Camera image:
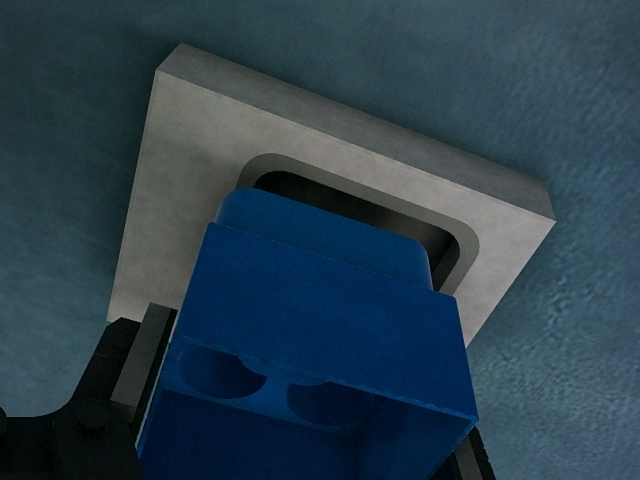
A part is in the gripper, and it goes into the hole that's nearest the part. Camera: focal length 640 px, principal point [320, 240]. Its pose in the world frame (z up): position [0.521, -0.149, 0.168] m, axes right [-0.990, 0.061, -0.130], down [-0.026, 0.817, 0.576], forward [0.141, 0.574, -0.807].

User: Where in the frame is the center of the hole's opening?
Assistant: [329, 280]

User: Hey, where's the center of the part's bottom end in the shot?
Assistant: [300, 291]

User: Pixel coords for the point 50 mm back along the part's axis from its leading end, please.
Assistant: [286, 438]

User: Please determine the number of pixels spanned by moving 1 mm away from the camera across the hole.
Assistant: 2.6

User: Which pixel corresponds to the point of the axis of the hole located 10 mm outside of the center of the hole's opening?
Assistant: [325, 302]

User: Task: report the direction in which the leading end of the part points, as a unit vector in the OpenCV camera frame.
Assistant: [0.04, -0.60, 0.80]

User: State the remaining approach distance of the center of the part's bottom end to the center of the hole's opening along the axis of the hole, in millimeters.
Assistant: 6 mm

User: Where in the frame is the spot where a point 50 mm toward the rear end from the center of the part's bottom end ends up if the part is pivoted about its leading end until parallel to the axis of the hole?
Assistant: [266, 433]

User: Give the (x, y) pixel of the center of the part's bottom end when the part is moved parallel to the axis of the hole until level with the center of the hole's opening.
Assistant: [303, 277]

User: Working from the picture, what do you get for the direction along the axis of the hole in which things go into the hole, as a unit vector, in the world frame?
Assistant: [0.00, 0.00, -1.00]

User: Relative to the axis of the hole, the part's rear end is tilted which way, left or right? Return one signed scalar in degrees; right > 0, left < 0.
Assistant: 5.3

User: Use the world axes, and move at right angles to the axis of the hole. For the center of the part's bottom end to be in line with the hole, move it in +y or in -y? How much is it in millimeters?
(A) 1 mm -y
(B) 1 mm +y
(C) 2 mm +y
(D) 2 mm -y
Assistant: B

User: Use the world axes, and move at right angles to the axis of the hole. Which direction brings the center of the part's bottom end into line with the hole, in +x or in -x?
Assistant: -x

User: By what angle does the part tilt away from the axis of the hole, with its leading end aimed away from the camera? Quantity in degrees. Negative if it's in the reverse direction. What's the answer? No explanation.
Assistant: -0.6

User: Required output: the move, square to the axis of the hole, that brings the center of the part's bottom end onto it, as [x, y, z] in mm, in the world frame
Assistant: [-7.8, 0.9, 0.0]

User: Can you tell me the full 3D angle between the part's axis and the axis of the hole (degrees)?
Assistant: 5.3 degrees
